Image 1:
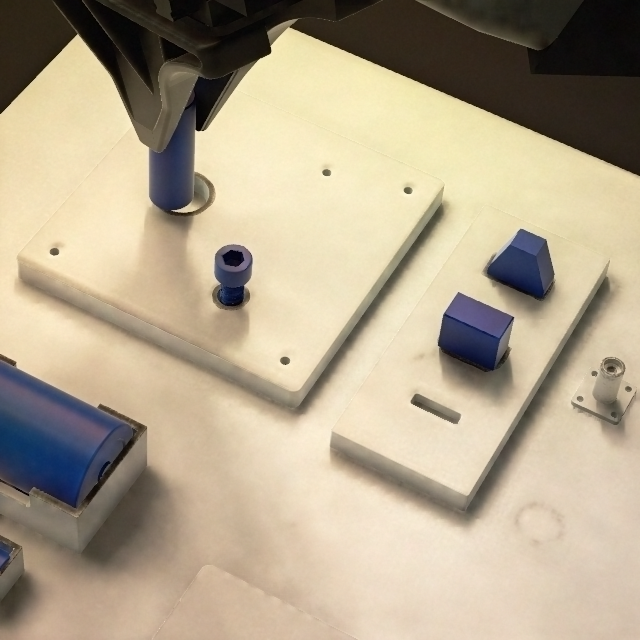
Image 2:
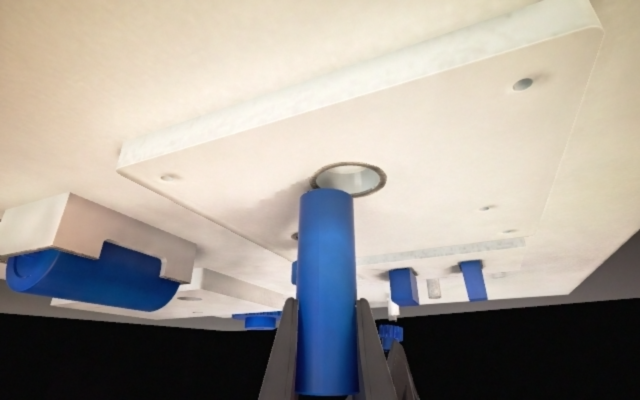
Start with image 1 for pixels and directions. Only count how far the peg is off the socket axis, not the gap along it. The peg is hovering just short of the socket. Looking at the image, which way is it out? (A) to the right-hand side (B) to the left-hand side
B
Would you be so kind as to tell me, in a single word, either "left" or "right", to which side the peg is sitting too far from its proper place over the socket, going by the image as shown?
left
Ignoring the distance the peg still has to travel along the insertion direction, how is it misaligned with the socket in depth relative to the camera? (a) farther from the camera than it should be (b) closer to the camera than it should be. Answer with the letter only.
b
